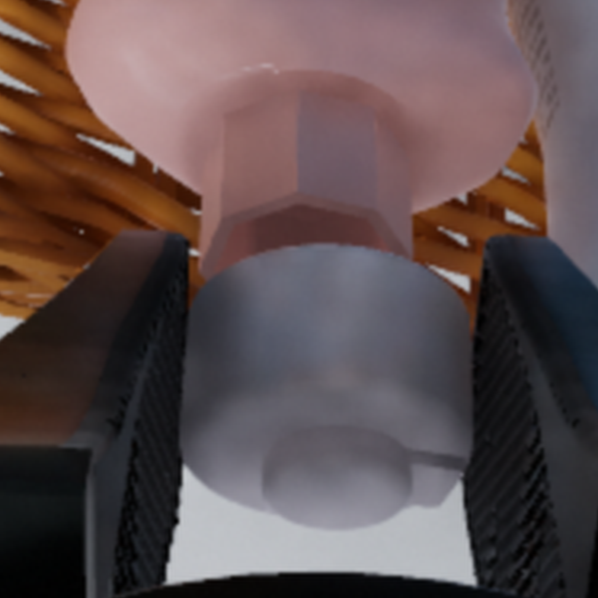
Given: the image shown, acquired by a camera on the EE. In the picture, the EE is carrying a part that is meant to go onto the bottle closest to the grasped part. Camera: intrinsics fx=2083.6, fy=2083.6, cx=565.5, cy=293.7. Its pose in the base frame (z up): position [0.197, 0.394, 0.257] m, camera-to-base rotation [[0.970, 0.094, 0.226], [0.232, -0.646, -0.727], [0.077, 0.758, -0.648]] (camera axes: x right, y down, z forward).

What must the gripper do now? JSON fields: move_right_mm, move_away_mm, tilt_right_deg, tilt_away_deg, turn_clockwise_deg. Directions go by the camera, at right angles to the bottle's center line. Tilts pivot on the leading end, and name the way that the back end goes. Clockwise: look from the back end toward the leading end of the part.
{"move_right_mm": -2.2, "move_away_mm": 4.3, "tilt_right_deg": 1, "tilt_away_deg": -8, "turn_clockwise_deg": 0}
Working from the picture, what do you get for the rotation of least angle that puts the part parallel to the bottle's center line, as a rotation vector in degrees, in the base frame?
[-8, 0, 0]
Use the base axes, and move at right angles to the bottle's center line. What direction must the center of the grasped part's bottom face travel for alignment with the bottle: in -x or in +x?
-x
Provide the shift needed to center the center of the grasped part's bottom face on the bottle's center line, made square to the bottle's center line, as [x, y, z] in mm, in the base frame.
[-1.6, -4.6, 0.0]
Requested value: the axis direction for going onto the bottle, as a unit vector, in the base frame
[0.00, 0.00, -1.00]
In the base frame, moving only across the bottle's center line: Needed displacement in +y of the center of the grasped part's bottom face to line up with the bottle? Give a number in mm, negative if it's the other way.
-4.6
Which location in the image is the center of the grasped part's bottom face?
(330, 317)
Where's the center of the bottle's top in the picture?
(305, 265)
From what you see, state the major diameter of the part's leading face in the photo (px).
283
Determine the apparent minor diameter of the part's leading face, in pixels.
150
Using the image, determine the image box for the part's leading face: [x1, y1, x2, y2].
[187, 237, 470, 387]
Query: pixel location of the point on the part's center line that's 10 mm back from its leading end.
(327, 413)
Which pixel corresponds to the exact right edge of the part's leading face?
(470, 319)
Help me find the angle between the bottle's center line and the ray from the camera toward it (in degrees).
48
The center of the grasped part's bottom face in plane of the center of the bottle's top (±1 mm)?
No
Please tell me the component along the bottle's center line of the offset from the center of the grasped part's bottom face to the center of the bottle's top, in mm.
10.1
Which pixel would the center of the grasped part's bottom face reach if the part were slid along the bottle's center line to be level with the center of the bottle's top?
(329, 234)
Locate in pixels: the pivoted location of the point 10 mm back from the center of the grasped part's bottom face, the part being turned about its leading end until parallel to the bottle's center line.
(330, 404)
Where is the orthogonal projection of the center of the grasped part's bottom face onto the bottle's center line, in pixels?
(305, 347)
